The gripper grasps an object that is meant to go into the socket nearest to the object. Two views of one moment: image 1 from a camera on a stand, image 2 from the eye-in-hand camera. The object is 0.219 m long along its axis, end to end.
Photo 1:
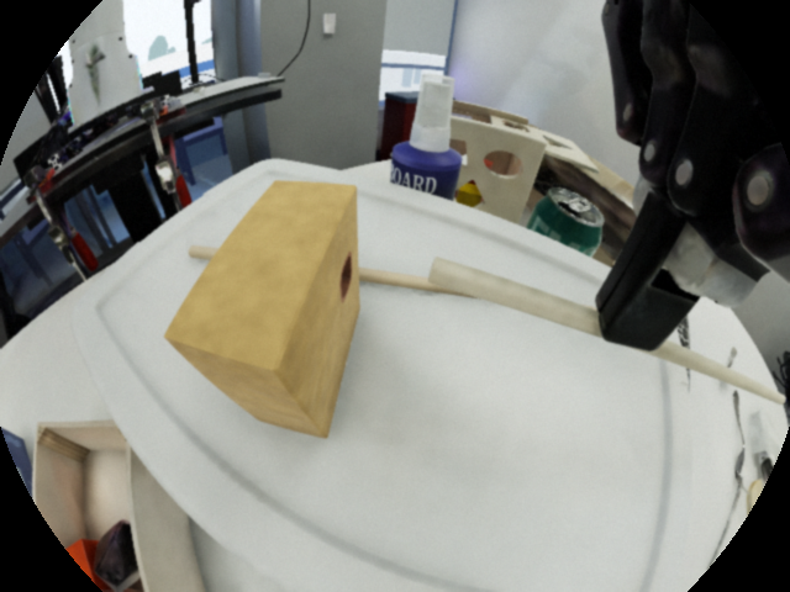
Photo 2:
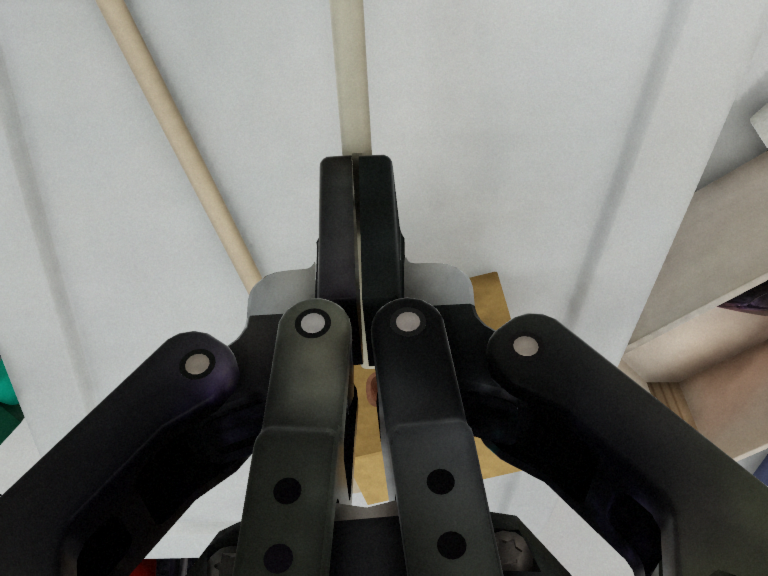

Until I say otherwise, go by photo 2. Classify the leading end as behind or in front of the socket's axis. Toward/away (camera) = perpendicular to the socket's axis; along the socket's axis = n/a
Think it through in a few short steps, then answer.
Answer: Photo 2: leading end at (371, 360), socket at (388, 386)
Photo 1: leading end at (431, 269), socket at (346, 277)
Let g be the gap along the axis, d the offset away from photo 2's camera, and s the offset to the right in photo 2
s ≈ -1.6 mm
In photo 2 it looks 7.8 mm out along the axis: 0.62 g + 0.79 d = 7.8
In photo 1 it looks 20.6 mm out along the axis: 0.98 g + 0.18 d - 0.11 s = 20.6
Solving: g = 22.2 mm, d = -7.6 mm
Answer: in front

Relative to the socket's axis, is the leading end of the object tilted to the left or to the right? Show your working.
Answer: Leading end at (371, 360)
50 mm back along its center line: (361, 211)
If it were straight, that would be at (316, 219)
The difference has a component of 44.7 px to the right
At about 4.68 px/mm, that's 44.7 / 4.68 = 9.6 mm
Its tail end leans asin(9.6 / 50) = 11° that way, so its leading end points to the left
Answer: left
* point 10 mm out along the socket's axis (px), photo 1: (382, 282)
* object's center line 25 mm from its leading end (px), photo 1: (523, 298)
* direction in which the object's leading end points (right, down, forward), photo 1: [-0.94, -0.30, 0.16]
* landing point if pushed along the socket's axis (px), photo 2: (391, 409)
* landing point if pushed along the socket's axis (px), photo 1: (345, 256)

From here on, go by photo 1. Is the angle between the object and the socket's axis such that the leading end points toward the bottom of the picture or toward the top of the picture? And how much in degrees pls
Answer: up, 8 deg

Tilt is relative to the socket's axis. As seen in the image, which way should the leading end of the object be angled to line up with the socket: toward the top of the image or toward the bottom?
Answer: bottom

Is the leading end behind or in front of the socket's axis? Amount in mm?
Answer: in front, 5.5 mm

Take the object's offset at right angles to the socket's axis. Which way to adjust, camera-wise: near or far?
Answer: Far.
